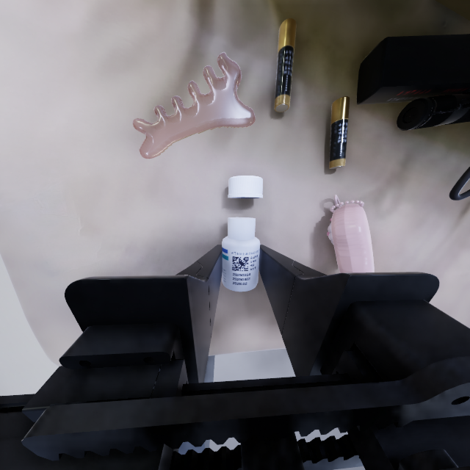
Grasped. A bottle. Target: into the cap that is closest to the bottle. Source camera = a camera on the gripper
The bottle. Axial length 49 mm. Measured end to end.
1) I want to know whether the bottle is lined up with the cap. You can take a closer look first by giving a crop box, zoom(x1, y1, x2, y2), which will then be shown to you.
zoom(180, 190, 320, 330)
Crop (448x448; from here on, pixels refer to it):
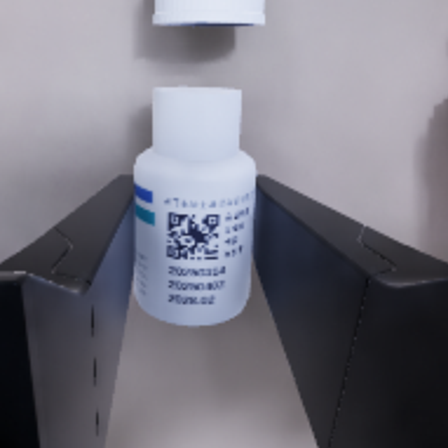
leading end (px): (197, 89)
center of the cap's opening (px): (208, 24)
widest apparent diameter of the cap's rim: 95 px
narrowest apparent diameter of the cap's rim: 4 px
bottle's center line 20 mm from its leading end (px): (194, 179)
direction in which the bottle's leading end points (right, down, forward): [0.02, -0.98, -0.18]
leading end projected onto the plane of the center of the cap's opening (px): (198, 23)
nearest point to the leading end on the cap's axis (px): (207, 87)
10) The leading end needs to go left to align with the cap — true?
no
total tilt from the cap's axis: 2°
